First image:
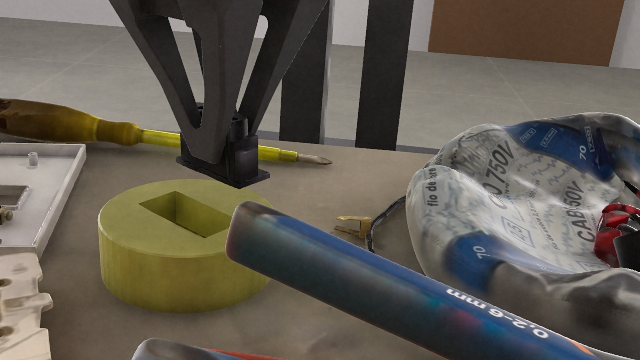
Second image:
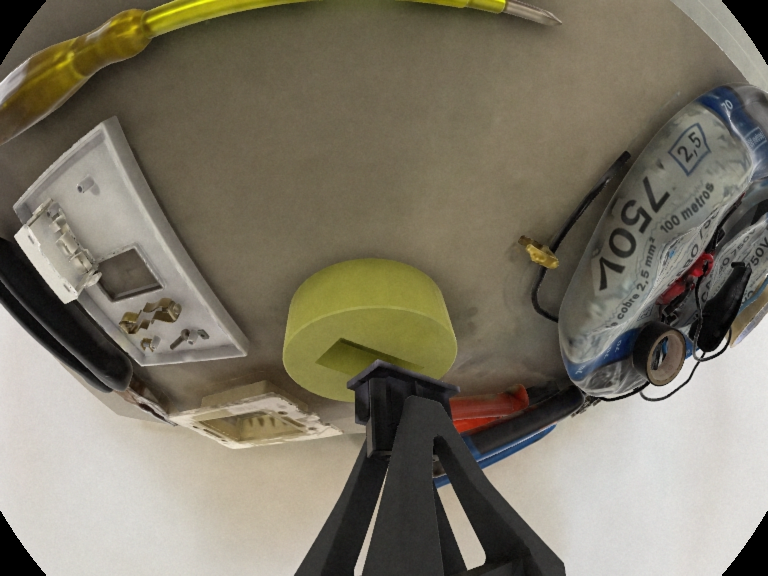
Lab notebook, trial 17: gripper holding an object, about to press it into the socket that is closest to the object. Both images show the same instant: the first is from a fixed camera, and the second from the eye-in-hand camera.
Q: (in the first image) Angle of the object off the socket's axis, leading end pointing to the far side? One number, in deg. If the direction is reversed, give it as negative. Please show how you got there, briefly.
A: Leading end at (221, 170)
10 mm back along its center line: (221, 148)
If it were straight, that would be at (221, 148)
The difference has a component of 0.1 px to the far side
At about 0.84 px/mm, that's 0.1 / 0.84 = 0.1 mm
Its rear end leans asin(0.1 / 10) = 1° that way, so its leading end points to the near side
Answer: -1
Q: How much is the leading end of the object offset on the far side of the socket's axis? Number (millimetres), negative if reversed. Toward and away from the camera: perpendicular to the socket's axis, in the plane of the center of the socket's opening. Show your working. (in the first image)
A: The first image: leading end at (221, 170), socket at (188, 212)
The second image: leading end at (405, 385), socket at (371, 366)
Let g be the gap along the axis, d the offset away from the first image's camera, and s the offset to the right in the first image
s ≈ 13.7 mm
In the first image it looks 18.3 mm out along the axis: 0.9 g + 0.44 d - 0.01 s = 18.3
In the second image it looks 8.2 mm out along the axis: 0.85 g - 0.52 d - 0.09 s = 8.2
Solving: g = 16.3 mm, d = 8.5 mm
Answer: 8.5
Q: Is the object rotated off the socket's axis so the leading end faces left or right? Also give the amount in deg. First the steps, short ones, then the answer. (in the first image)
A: Leading end at (221, 170)
10 mm back along its center line: (221, 148)
If it were straight, that would be at (221, 148)
The difference has a component of 0.2 px left
At about 2.36 px/mm, that's 0.2 / 2.36 = 0.1 mm
Its rear end leans asin(0.1 / 10) = 1° that way, so its leading end points right
Answer: 1° right
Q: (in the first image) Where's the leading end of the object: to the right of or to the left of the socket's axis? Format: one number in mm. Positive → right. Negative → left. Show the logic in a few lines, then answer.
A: Leading end at (221, 170), socket at (188, 212)
Gap along the axis ≈ 16.3 mm
Pushed straight in, it lands at (221, 204)
Its miss has a component of 32.0 px right
Scale that way ≈ 2.33 px/mm
Offset = 32.0 / 2.33 = 13.7 mm
Answer: 13.7
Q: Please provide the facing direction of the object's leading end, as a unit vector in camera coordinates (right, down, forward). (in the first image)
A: [-0.06, 0.92, 0.39]
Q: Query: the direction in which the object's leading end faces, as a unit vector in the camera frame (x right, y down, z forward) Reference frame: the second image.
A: [-0.08, -0.68, 0.72]
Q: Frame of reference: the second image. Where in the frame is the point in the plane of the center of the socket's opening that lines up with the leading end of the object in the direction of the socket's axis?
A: (400, 349)
